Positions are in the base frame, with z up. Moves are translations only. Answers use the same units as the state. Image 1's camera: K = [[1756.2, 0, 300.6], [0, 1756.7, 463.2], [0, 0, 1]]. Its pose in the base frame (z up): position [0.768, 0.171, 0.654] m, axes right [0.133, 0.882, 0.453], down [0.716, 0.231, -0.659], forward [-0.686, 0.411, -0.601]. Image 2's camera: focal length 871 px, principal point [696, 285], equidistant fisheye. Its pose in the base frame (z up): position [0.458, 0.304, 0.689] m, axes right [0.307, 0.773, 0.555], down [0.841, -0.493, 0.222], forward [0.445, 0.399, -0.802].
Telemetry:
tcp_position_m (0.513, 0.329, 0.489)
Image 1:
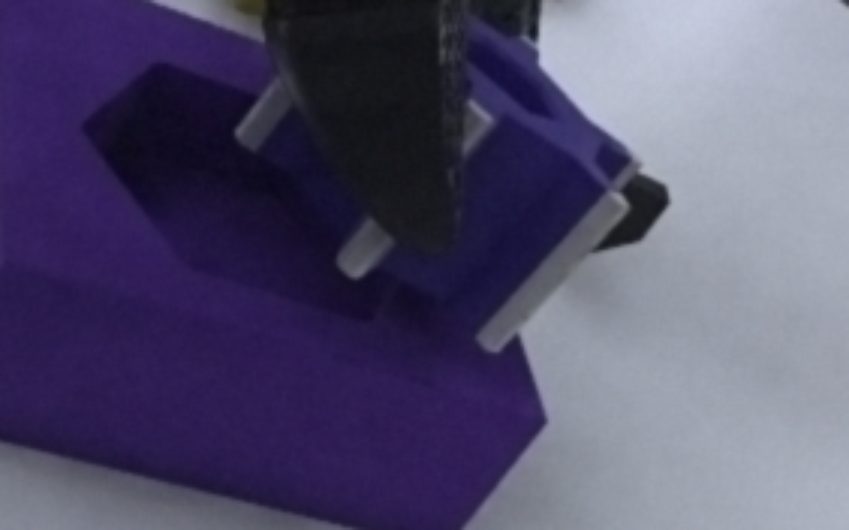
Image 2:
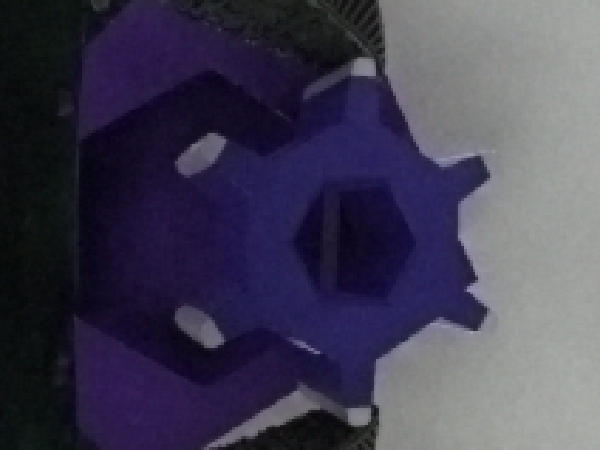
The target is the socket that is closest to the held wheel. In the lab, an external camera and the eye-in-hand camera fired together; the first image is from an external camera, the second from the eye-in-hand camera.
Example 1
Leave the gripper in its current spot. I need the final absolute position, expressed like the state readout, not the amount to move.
(0.513, 0.329, 0.489)
